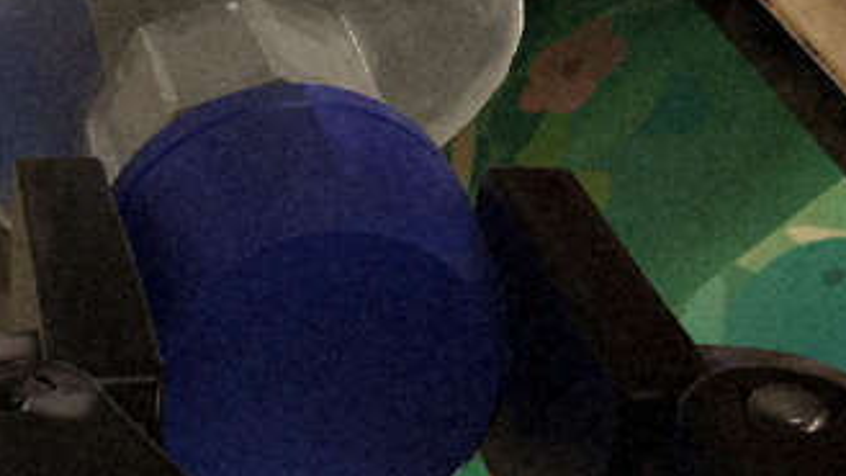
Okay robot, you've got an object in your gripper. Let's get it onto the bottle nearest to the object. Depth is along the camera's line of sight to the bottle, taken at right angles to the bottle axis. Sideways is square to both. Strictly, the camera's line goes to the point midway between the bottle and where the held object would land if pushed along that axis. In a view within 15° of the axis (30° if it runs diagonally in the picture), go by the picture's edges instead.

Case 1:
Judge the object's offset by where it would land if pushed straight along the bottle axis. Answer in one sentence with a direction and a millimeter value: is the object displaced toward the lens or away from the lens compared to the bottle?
It is displaced 3.6 mm away from the lens.
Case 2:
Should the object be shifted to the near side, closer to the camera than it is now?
Yes
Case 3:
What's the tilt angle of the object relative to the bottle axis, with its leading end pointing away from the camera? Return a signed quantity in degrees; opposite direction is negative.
1
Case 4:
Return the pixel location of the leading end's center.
(277, 257)
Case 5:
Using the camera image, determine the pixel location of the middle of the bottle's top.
(262, 208)
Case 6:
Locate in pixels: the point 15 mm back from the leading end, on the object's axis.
(312, 344)
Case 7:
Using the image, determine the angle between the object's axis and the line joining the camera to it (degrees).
28
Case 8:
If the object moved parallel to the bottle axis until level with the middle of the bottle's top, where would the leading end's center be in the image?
(272, 246)
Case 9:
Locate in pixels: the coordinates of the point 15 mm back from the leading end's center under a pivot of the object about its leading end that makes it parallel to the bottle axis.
(313, 345)
